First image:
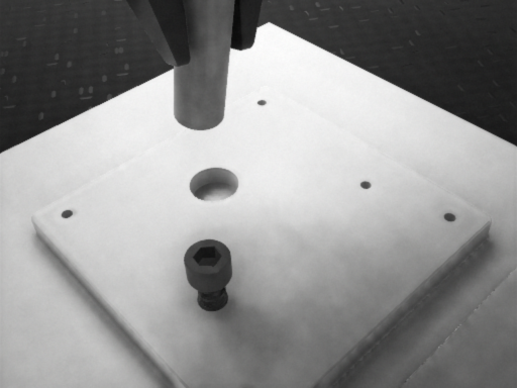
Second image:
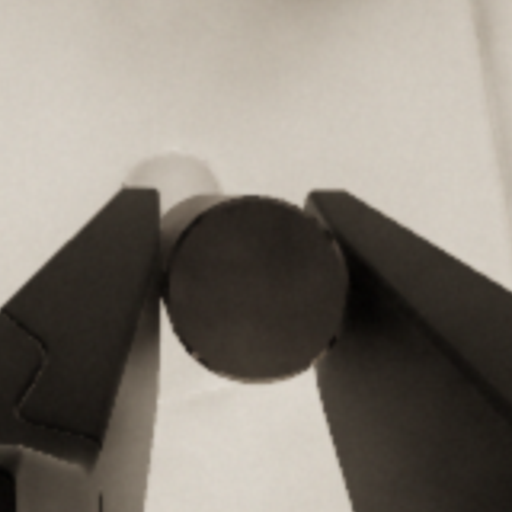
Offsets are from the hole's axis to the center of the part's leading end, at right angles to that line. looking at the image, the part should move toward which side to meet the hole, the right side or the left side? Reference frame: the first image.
the right side
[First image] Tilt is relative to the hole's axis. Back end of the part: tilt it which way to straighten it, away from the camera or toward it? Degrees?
Away from the camera, 7°
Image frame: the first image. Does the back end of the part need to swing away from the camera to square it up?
Yes
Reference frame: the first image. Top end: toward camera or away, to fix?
away
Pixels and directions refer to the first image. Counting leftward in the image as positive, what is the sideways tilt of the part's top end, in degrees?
-7°
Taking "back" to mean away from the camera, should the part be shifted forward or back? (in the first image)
forward
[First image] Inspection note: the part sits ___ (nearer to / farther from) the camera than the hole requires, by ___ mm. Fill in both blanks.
Farther from, 1 mm
